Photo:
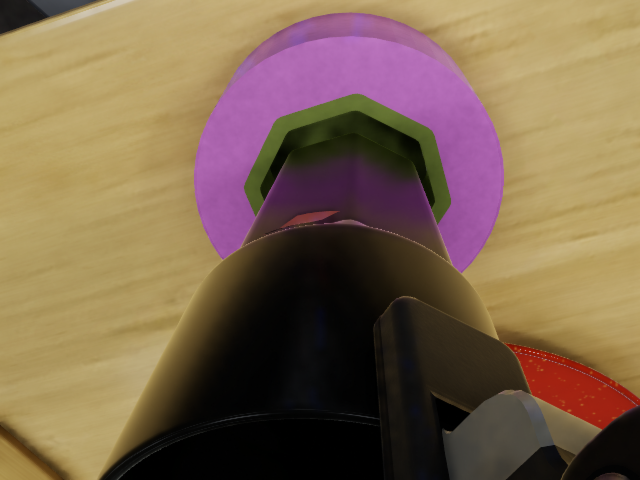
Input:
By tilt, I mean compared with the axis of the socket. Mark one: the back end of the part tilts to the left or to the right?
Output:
left

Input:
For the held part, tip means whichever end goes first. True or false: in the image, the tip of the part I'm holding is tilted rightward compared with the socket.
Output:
True

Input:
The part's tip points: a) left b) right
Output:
b

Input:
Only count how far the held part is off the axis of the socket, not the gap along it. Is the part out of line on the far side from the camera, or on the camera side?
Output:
On the far side from the camera, 2.7 mm.

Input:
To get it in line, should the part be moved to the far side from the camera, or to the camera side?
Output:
To the camera side, 2.7 mm.

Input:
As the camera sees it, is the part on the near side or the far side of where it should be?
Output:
the far side
